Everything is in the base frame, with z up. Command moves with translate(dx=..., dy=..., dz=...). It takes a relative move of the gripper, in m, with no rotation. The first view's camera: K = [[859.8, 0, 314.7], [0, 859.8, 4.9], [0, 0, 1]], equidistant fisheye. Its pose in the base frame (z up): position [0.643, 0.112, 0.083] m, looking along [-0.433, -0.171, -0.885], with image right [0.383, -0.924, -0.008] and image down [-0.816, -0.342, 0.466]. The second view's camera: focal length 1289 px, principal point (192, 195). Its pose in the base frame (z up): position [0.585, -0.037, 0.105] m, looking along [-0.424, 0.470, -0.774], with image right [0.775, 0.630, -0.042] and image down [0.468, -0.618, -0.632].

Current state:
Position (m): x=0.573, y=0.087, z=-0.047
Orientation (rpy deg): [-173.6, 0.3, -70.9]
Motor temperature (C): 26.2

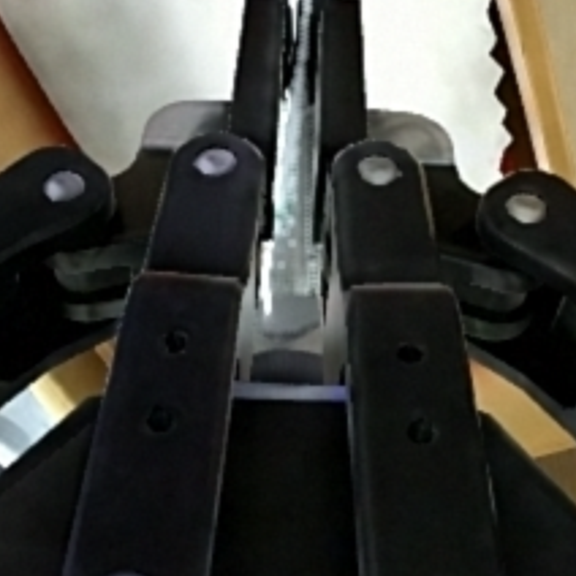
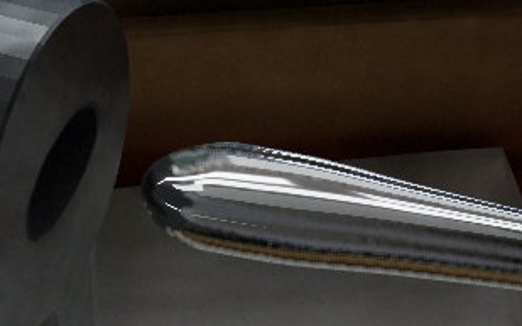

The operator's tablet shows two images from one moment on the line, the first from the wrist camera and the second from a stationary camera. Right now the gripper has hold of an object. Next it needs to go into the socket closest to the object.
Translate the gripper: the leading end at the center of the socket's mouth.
translate(dx=-0.010, dy=-0.008, dz=0.003)

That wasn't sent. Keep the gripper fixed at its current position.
translate(dx=0.000, dy=0.000, dz=0.000)
